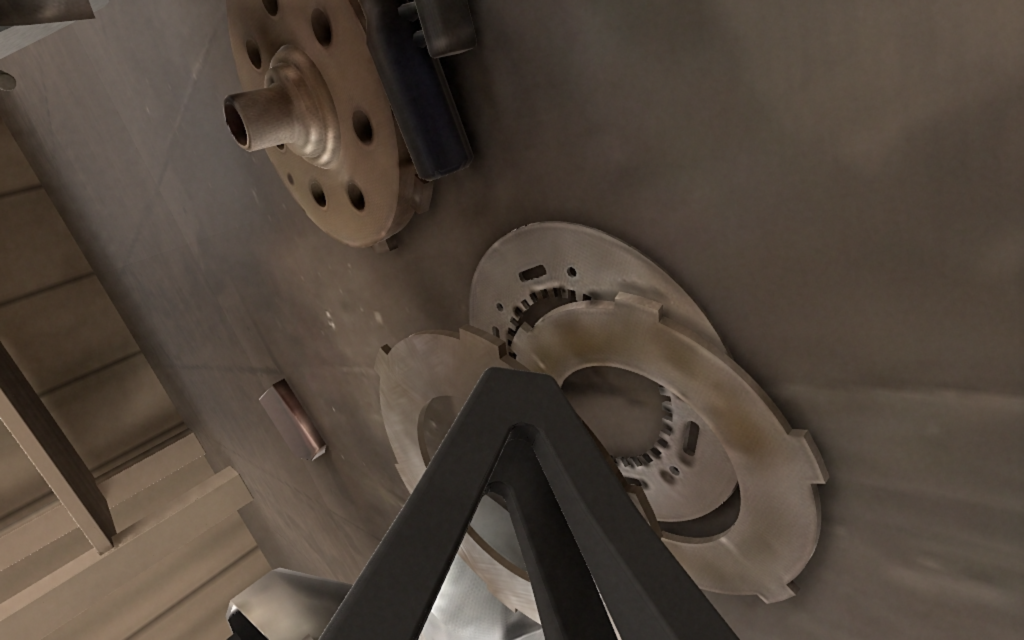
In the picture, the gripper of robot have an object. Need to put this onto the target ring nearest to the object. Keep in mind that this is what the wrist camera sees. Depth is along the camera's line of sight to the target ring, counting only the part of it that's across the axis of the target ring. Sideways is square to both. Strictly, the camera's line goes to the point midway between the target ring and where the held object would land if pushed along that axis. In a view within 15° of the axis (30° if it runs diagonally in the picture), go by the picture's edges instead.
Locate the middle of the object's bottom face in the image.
x=497, y=488
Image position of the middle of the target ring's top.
x=635, y=457
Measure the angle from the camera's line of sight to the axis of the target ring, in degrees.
53.7
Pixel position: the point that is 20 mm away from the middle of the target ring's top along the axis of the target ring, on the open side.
x=594, y=501
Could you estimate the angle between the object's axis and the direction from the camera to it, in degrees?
62.9
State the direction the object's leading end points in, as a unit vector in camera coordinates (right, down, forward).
[0.66, -0.42, 0.63]
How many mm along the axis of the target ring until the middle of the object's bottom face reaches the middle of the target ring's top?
34.8 mm
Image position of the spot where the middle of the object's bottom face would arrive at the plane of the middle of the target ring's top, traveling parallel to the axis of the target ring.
x=575, y=418
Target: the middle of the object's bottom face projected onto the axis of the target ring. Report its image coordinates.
x=559, y=538
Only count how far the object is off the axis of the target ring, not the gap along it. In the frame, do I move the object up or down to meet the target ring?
down
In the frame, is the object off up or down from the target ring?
up
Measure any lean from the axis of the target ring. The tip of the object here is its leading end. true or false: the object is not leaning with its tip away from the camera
false
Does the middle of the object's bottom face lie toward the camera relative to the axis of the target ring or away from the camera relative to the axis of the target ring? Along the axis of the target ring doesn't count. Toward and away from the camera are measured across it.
away
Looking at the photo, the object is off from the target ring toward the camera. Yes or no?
No
